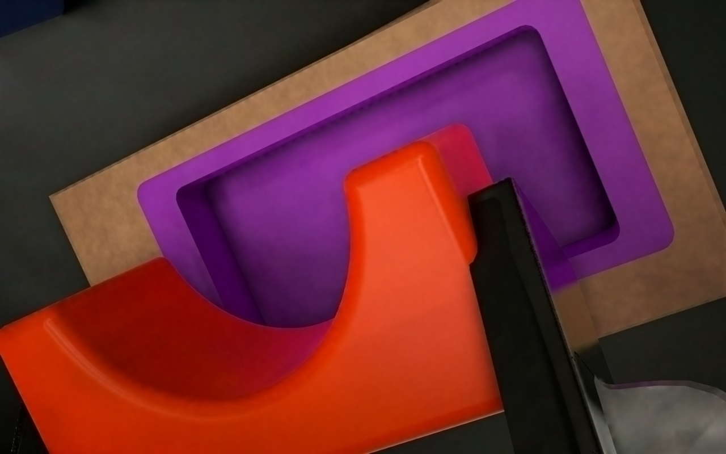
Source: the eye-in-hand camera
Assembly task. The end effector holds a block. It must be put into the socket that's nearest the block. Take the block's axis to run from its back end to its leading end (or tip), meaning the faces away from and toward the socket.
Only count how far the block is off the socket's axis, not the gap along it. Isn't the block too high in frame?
No

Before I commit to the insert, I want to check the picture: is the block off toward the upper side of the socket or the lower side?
It's off toward the lower side in the picture.

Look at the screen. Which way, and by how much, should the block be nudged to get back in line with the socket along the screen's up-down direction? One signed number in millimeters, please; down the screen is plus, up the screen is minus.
-10.1 mm

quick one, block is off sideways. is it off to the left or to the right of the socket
to the left
